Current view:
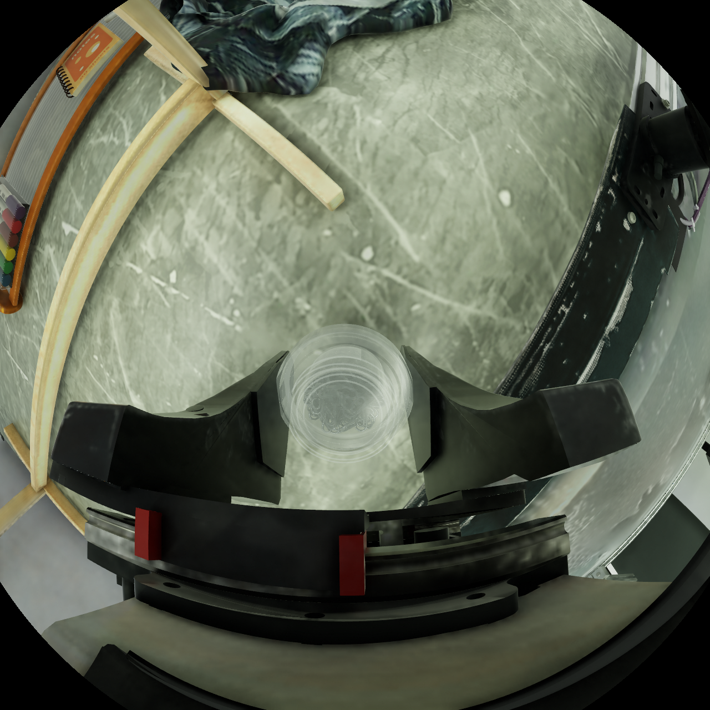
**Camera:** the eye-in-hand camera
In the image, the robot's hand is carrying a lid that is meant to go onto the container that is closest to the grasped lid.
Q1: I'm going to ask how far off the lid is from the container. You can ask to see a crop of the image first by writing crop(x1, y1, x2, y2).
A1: crop(210, 250, 480, 520)
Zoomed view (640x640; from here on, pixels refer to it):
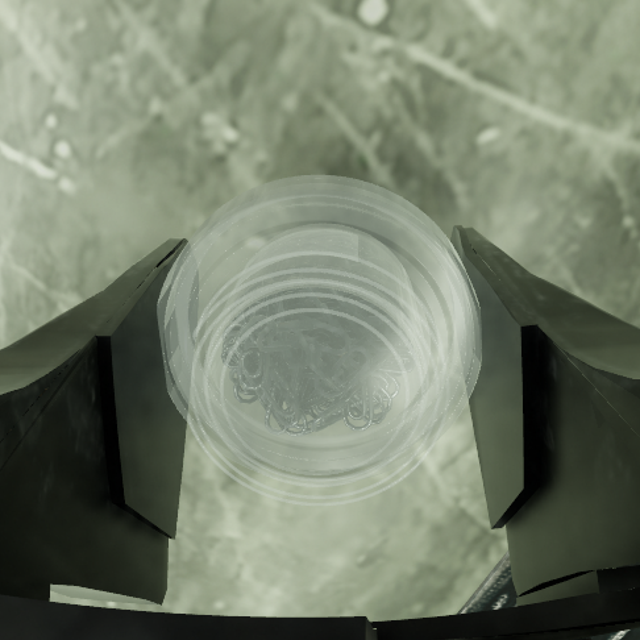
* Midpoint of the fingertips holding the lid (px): (317, 227)
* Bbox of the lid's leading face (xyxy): [168, 174, 471, 450]
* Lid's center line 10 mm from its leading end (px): (317, 349)

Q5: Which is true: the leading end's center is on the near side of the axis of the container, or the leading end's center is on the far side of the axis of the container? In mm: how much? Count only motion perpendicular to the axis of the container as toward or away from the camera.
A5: Near side, 21.8 mm

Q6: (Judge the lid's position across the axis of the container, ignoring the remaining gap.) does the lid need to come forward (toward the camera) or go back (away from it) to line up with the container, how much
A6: back, 21.8 mm
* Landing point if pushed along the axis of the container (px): (322, 305)

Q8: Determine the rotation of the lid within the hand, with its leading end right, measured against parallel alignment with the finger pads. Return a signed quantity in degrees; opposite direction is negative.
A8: 0.2
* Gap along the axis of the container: 10.8 mm
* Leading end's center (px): (319, 325)
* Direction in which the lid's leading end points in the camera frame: [0.00, -0.33, 0.94]
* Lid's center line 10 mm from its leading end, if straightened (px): (317, 346)
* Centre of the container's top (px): (313, 398)
